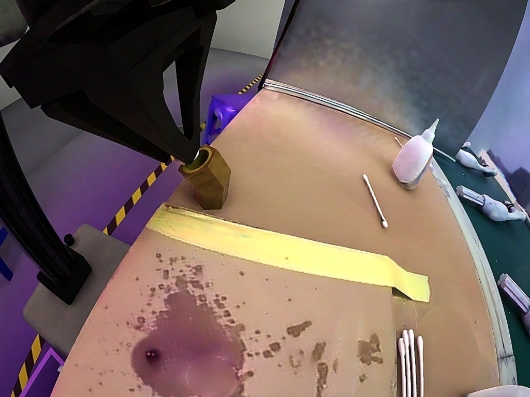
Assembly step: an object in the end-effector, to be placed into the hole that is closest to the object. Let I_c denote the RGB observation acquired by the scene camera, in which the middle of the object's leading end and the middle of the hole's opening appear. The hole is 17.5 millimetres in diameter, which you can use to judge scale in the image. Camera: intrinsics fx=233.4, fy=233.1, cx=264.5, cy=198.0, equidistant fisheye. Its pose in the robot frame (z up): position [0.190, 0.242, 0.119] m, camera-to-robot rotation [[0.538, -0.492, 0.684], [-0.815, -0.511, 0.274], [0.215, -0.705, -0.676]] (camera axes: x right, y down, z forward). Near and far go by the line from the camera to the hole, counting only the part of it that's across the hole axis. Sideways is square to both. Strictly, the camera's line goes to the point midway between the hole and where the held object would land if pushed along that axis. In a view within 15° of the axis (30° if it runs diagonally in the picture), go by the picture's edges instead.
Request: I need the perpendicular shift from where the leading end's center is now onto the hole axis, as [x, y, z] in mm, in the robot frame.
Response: [1.0, -4.2, 2.3]
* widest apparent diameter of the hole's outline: 28 px
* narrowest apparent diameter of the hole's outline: 15 px

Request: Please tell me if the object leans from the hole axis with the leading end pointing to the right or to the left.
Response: left

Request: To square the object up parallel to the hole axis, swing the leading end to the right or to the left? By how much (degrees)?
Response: right, 10.5°
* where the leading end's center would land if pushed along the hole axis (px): (190, 160)
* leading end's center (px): (187, 155)

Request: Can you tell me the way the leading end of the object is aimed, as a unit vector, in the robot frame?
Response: [0.31, -0.17, -0.93]
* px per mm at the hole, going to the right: 1.6
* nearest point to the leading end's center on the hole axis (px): (193, 154)

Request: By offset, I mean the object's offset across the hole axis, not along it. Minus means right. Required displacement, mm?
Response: -3.2 mm
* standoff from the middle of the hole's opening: 4.4 mm
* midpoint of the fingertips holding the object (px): (181, 155)

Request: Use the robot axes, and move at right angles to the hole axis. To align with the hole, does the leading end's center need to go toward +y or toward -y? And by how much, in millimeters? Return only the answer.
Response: -y, 4.2 mm
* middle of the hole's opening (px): (196, 159)

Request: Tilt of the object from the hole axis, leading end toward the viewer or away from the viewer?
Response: away

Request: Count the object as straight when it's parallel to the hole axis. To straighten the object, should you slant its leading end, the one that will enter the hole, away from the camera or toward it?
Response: toward

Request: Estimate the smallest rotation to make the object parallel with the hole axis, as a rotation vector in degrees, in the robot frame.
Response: [-11, -7, -2]
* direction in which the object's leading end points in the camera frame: [0.11, 0.59, 0.80]

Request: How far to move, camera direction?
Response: 3.8 mm toward the camera.

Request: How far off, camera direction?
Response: 3.8 mm too far from the camera.
